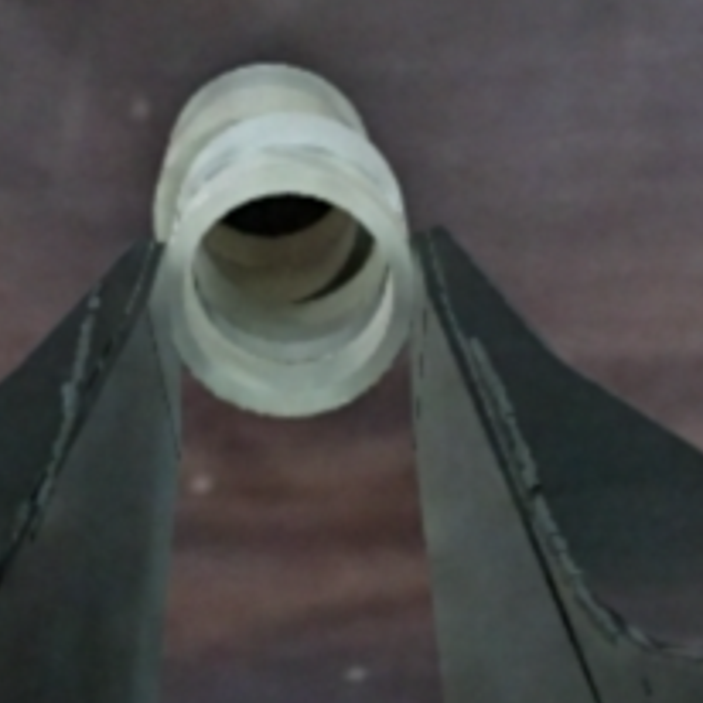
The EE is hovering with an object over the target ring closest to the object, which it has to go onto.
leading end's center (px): x=290, y=269
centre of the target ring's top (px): x=289, y=255
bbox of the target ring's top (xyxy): [171, 141, 408, 363]
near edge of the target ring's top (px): x=289, y=140
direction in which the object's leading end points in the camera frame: [0.04, -0.02, 1.00]
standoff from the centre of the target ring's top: 2.2 mm
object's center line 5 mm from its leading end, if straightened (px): x=290, y=290
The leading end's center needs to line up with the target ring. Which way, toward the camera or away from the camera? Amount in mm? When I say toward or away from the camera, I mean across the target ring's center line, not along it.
toward, 0.5 mm
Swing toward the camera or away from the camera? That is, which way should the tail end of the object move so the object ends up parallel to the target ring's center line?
away
